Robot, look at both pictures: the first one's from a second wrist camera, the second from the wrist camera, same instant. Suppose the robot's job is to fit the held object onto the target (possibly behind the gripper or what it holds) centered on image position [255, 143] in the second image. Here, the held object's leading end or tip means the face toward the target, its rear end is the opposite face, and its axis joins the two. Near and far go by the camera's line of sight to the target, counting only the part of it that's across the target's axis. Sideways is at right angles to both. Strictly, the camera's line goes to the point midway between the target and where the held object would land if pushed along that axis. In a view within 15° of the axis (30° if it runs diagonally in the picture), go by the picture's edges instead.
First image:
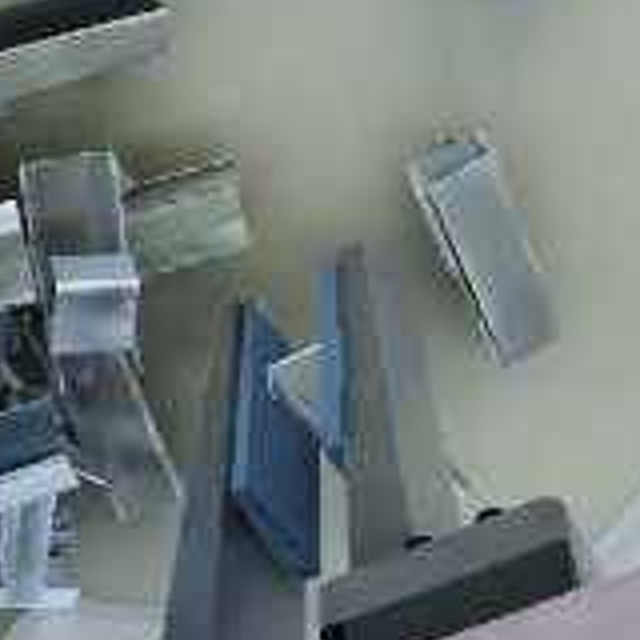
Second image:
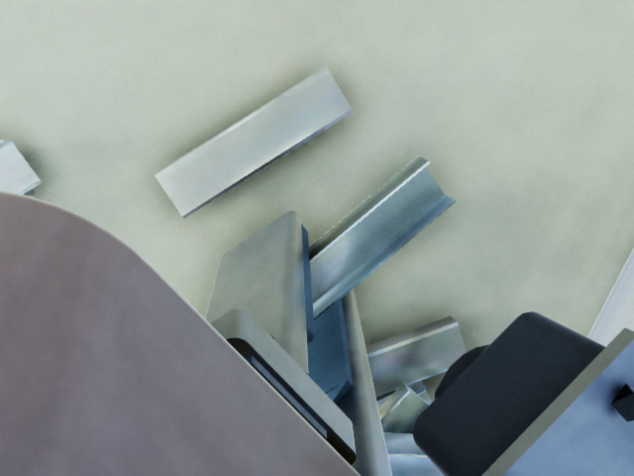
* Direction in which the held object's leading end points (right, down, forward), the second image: [-0.28, -0.31, 0.91]
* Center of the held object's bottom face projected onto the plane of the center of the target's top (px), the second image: (340, 235)
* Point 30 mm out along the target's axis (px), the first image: (581, 396)
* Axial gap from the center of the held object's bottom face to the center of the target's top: 11.5 mm

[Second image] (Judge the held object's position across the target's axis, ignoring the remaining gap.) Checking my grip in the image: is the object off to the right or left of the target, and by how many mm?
Right, 20.9 mm
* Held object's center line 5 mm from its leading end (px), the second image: (355, 251)
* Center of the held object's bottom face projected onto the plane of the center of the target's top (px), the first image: (351, 377)
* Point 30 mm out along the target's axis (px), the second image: (261, 150)
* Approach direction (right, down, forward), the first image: [-0.36, -0.70, 0.62]

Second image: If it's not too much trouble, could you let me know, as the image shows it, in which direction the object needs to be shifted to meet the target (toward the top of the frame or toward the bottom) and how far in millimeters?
Toward the top of the frame, 23.1 mm
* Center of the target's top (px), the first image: (500, 271)
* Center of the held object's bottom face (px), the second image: (348, 244)
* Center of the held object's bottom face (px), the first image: (374, 425)
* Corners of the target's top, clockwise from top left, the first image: (421, 192), (496, 152), (565, 337), (503, 370)

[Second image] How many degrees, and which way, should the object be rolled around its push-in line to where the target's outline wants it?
7° clockwise.

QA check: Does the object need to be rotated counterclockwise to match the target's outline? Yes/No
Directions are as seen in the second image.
No
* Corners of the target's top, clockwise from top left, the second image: (153, 175), (326, 64), (354, 112), (184, 220)

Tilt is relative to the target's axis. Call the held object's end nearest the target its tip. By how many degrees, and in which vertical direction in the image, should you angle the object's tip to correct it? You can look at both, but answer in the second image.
8° down

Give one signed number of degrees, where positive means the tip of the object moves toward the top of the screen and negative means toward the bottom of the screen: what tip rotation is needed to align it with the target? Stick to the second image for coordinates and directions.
-8

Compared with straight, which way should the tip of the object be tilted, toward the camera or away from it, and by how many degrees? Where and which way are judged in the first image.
Away from the camera, 3°

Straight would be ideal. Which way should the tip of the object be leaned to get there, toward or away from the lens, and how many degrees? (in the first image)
Away from the lens, 3°
